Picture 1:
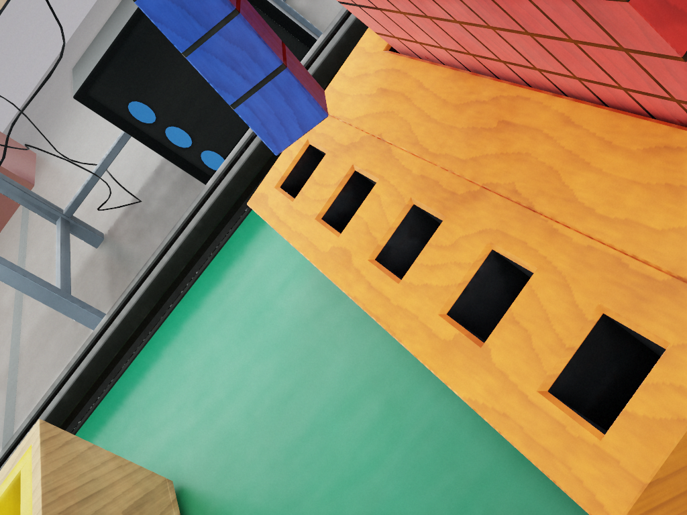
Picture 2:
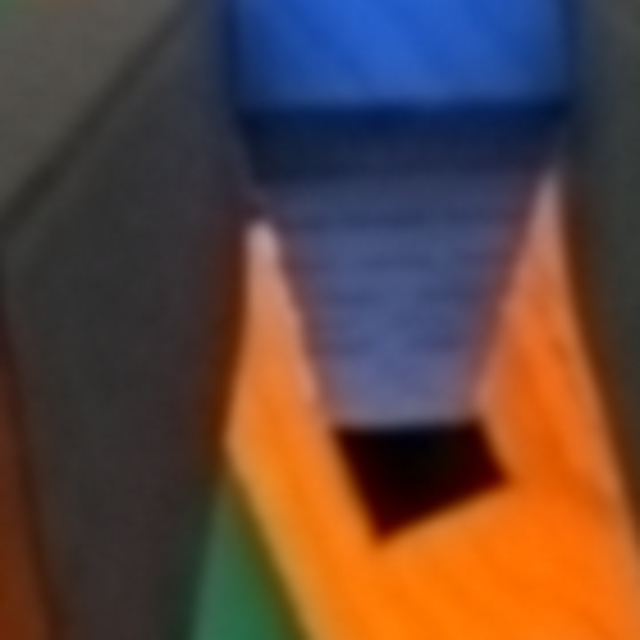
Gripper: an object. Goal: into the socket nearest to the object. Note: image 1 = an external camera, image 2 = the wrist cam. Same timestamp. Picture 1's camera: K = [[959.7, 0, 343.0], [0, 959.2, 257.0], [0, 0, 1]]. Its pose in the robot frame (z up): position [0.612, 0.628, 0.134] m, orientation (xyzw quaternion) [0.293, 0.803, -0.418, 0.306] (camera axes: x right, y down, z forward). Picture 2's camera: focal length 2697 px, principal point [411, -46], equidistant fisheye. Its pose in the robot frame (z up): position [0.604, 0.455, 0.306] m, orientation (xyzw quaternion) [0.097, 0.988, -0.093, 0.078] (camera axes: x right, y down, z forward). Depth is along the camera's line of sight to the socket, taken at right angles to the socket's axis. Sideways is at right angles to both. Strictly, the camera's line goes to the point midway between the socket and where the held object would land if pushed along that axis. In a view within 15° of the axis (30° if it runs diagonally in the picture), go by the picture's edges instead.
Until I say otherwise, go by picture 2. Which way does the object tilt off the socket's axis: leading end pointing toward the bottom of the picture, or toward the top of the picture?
Down
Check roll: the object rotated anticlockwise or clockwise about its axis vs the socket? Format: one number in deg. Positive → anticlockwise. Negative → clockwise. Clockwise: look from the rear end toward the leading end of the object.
-21
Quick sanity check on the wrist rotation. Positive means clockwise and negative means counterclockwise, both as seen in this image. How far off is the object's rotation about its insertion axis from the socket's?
21°
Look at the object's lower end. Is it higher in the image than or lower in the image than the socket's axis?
Higher
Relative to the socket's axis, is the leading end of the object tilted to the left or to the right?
Left
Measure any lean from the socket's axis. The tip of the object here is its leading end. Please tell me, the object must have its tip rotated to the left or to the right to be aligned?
To the right.
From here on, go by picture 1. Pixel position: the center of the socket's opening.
[405, 239]
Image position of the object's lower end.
[301, 123]
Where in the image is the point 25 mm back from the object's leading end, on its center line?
[221, 33]
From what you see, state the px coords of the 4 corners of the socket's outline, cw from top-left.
[410, 199], [443, 218], [399, 281], [369, 258]
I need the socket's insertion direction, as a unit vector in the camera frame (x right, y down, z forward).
[0.74, 0.49, 0.46]
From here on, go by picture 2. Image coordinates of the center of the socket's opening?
[413, 447]
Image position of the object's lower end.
[393, 347]
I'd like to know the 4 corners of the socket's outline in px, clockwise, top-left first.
[311, 406], [453, 343], [516, 487], [373, 550]
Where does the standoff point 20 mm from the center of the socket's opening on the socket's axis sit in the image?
[378, 449]
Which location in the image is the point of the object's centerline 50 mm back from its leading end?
[394, 266]
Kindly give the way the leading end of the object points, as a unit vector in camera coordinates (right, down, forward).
[-0.01, 0.26, 0.96]
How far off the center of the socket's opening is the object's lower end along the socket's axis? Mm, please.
32.8 mm
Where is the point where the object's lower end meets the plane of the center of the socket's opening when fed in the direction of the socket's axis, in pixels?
[450, 355]
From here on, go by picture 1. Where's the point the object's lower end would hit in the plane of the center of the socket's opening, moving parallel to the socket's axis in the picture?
[410, 203]
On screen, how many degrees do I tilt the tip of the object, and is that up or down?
11°, up
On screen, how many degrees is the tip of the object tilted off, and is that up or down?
11°, down
